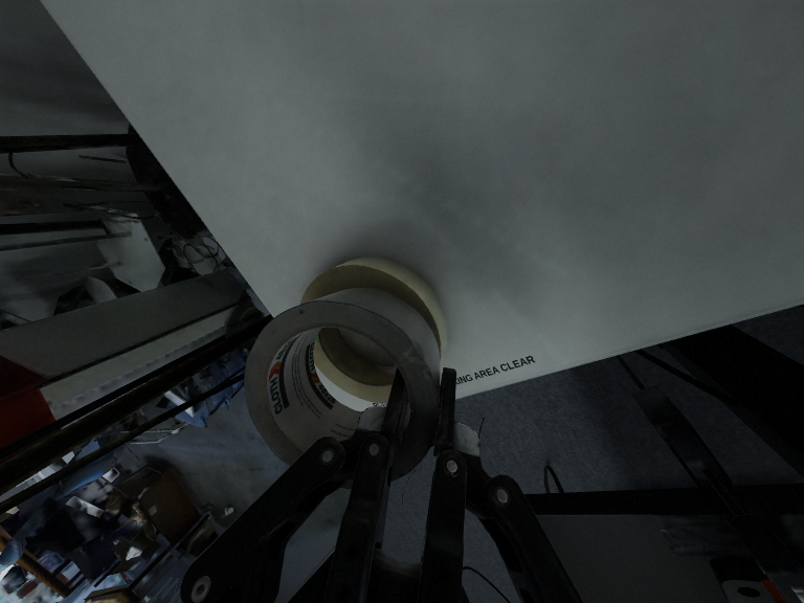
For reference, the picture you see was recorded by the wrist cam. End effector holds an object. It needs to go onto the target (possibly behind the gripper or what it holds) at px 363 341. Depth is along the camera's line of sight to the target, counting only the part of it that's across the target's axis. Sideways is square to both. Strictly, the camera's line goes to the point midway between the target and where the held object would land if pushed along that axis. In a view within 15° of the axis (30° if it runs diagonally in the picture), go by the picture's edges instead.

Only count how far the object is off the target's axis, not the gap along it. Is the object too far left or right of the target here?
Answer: right
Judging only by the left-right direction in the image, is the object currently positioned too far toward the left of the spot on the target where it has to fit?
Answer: No
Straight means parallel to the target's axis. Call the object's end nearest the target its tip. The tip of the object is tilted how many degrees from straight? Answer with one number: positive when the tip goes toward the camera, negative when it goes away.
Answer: -15°
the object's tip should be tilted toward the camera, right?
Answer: yes
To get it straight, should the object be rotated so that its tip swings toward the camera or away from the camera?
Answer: Toward the camera
